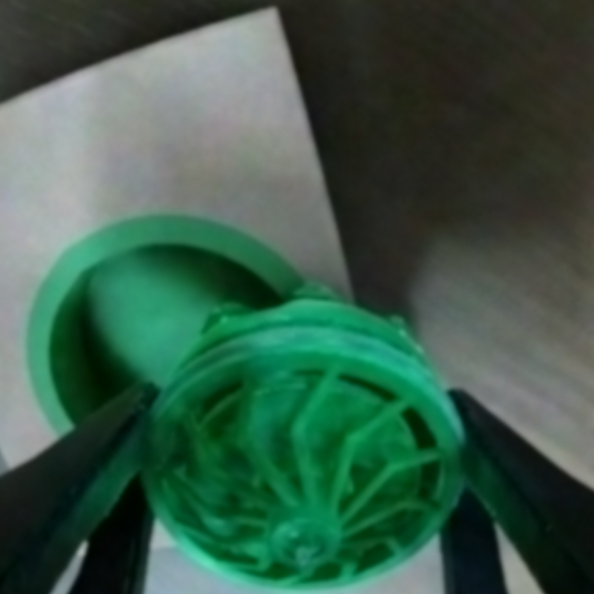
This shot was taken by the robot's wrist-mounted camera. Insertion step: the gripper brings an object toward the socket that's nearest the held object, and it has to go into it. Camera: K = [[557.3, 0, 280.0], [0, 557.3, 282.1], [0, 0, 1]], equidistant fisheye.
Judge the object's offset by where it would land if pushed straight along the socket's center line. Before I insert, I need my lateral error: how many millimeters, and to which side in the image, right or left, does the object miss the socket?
24.8 mm, right
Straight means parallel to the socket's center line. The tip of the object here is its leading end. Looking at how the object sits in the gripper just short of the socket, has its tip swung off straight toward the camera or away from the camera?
Its tip has swung 3° toward the camera.
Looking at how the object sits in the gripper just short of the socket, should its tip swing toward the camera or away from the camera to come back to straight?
Its tip should swing 3° away from the camera.
